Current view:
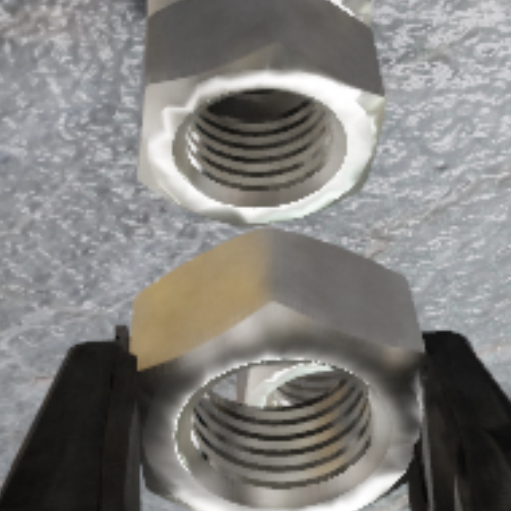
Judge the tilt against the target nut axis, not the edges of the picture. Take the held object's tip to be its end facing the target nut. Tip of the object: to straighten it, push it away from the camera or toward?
Toward

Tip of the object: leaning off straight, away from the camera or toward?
Away

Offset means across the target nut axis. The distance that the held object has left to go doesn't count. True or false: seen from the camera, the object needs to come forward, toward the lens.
True
